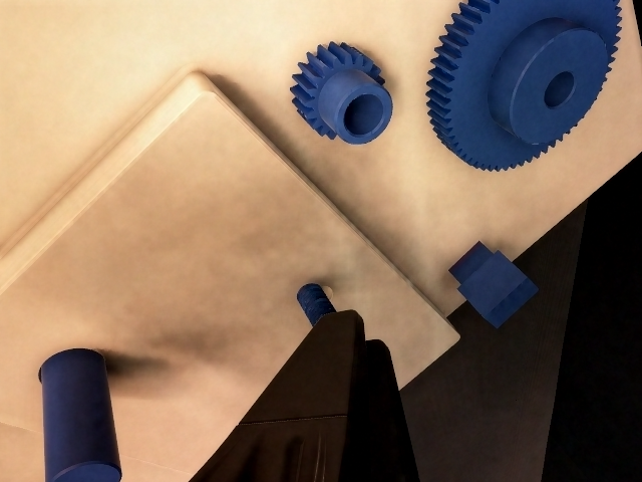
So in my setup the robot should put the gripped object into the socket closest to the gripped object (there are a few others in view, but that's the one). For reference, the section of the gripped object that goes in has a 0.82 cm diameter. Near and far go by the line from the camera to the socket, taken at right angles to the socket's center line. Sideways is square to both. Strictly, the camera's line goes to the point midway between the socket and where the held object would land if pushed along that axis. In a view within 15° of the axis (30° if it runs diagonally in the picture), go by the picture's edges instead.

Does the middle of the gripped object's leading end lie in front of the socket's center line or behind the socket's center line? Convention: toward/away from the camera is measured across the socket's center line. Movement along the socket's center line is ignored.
in front
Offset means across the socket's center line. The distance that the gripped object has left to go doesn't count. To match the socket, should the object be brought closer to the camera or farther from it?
Farther
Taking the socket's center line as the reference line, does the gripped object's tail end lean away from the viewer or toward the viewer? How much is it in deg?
7° toward
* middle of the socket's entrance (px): [319, 297]
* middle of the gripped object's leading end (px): [309, 293]
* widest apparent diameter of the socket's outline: 29 px
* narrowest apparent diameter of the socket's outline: 19 px
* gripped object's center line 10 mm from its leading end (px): [320, 313]
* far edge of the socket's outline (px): [324, 305]
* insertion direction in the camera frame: [-0.40, -0.57, 0.72]
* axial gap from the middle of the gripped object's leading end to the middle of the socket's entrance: 2.0 mm
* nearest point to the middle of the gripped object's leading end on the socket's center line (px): [321, 301]
